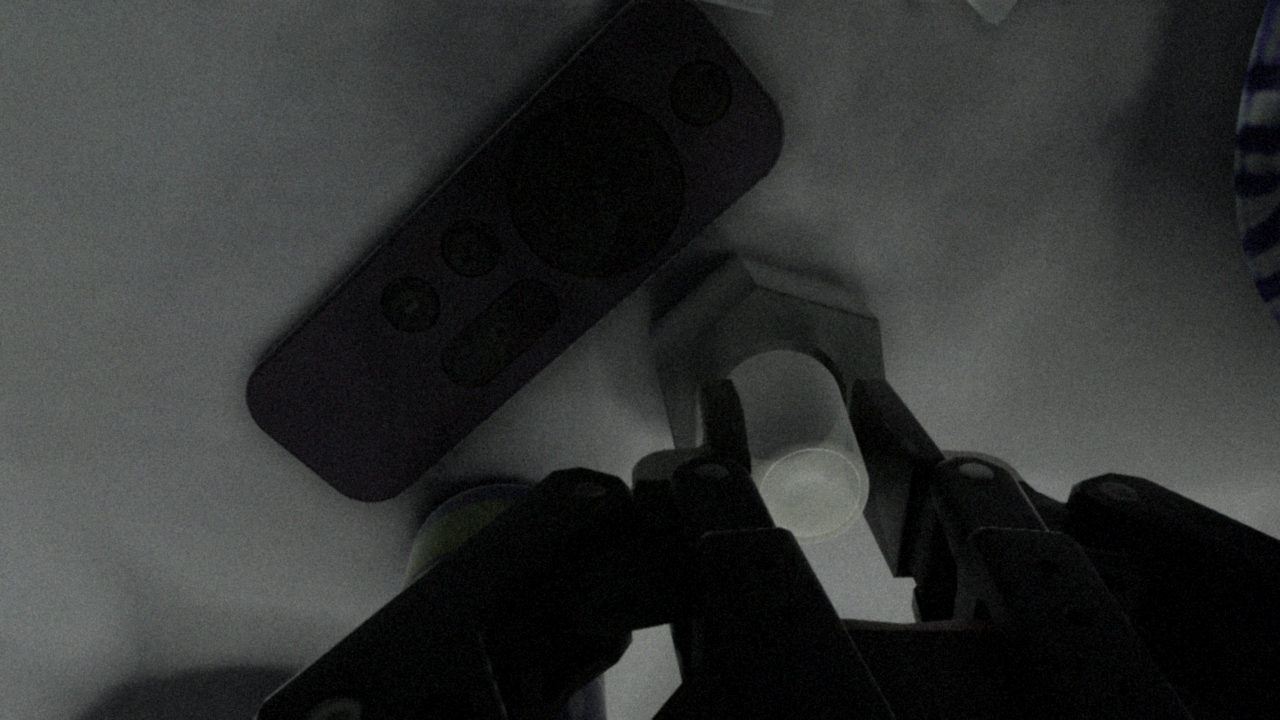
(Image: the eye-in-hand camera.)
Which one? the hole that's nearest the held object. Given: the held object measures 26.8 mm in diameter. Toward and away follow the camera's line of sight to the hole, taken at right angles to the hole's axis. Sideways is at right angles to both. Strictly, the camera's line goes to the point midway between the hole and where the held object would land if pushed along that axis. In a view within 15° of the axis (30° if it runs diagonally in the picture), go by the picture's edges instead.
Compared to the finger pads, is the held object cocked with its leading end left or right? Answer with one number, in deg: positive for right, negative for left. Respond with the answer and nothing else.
0
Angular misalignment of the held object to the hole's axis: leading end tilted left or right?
Right
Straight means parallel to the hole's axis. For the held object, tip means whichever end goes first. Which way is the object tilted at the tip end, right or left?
Right
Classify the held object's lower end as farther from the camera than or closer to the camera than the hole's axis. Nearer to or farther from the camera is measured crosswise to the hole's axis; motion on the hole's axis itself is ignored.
Closer
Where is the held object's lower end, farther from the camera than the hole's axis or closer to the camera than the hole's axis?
Closer
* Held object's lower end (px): (778, 406)
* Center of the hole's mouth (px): (778, 404)
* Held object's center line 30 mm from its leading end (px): (803, 479)
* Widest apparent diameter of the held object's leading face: 125 px
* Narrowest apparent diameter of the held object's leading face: 110 px
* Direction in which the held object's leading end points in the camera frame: [0.00, -0.39, 0.92]
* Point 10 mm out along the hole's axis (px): (788, 425)
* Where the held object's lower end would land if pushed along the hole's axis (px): (773, 397)
